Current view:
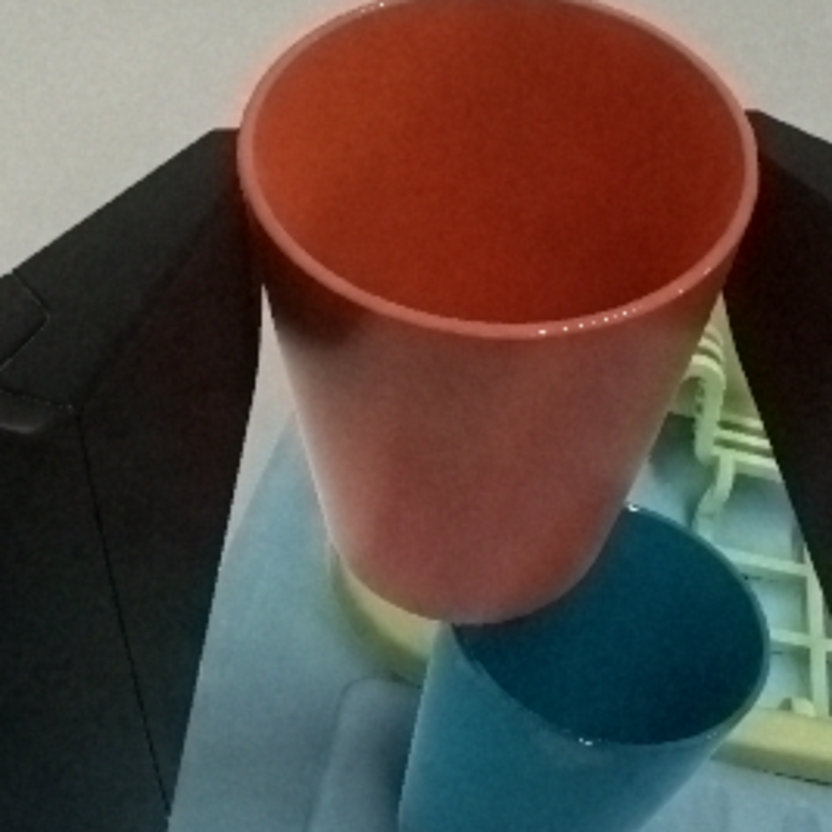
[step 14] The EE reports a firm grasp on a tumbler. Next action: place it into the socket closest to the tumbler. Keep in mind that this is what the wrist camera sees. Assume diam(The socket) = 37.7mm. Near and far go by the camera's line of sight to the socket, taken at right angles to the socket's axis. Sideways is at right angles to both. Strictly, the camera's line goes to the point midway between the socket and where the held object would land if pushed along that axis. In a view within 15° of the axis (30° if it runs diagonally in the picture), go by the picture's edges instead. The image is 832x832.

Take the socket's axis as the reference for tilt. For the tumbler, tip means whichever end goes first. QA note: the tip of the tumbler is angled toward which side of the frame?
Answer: Right
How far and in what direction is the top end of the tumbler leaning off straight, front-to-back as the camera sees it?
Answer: 15.2° toward the camera
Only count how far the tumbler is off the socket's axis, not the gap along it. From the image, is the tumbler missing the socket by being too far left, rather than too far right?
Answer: Yes
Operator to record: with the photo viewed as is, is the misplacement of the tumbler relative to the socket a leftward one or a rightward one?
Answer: Leftward
